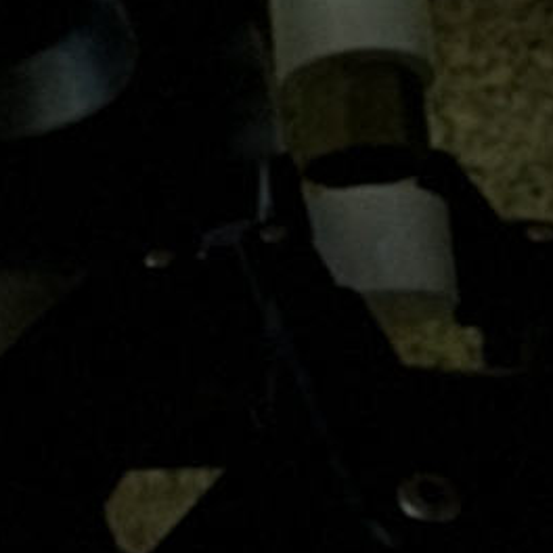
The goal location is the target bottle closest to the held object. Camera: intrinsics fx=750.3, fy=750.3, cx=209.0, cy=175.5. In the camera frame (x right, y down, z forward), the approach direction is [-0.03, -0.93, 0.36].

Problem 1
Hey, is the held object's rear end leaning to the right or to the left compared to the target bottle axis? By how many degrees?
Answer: 0°
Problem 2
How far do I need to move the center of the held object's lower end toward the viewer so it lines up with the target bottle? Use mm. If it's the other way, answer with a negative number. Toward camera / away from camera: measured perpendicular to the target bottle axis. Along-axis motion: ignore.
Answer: 11
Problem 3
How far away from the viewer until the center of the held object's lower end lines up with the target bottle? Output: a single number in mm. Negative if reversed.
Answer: -11
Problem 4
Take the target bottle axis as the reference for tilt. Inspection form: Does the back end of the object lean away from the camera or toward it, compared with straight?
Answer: The back end leans 4° toward the camera.
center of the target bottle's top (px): (365, 168)
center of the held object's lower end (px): (367, 217)
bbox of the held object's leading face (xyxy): [291, 185, 447, 243]
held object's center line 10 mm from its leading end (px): (372, 264)
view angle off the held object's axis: 68°
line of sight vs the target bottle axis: 69°
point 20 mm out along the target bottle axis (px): (376, 270)
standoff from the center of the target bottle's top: 6 mm
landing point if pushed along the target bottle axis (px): (364, 188)
